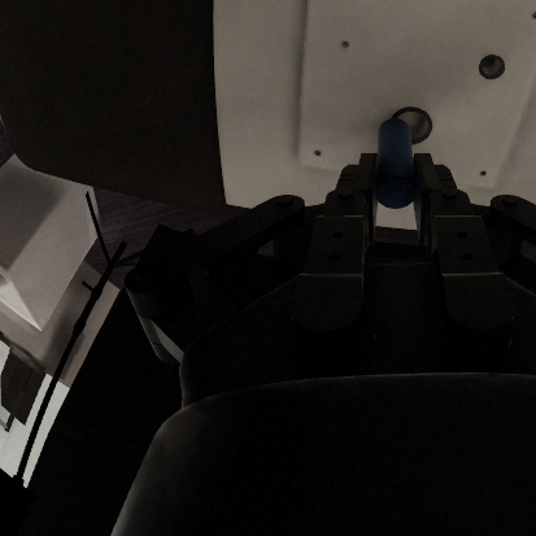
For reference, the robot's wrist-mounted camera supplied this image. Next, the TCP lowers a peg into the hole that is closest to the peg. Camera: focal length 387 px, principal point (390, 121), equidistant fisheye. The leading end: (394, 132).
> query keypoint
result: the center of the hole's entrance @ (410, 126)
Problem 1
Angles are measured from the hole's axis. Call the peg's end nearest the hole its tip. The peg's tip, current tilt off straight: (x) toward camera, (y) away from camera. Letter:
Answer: y
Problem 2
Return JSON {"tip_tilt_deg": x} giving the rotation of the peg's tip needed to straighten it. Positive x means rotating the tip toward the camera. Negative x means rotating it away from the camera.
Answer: {"tip_tilt_deg": 4}
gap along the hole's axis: 0.001 m
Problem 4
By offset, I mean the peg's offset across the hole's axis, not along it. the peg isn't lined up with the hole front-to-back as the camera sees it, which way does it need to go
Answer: forward, toward the camera
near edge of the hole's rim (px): (409, 111)
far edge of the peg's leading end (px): (395, 146)
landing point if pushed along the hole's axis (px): (394, 130)
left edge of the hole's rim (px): (393, 128)
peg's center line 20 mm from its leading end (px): (394, 153)
